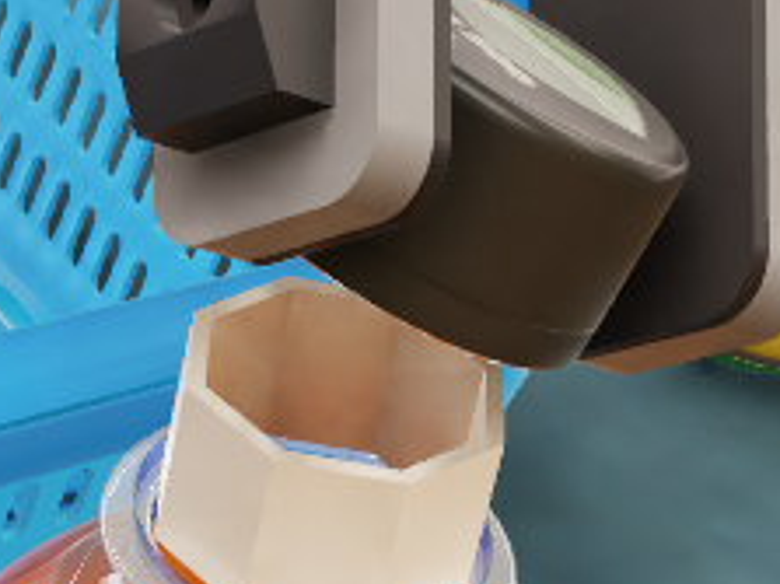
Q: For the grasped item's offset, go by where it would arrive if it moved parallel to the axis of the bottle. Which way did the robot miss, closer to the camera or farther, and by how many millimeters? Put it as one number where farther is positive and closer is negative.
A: -2 mm
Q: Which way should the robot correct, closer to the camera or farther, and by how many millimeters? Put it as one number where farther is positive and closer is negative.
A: +2 mm
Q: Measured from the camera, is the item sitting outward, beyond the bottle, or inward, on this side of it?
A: Inward
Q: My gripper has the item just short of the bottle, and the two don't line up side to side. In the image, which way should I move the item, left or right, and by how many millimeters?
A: Left, 1 mm
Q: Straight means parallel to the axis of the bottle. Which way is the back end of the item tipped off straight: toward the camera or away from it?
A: The back end is tipped away from the camera.
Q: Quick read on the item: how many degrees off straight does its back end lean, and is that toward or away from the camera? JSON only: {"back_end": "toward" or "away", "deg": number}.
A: {"back_end": "away", "deg": 16.4}
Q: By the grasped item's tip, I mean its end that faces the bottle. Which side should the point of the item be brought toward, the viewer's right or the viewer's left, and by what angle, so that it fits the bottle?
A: The viewer's right, 18.2°
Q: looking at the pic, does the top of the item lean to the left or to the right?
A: right
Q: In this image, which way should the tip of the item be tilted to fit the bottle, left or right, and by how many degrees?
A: Right, 18.2 degrees
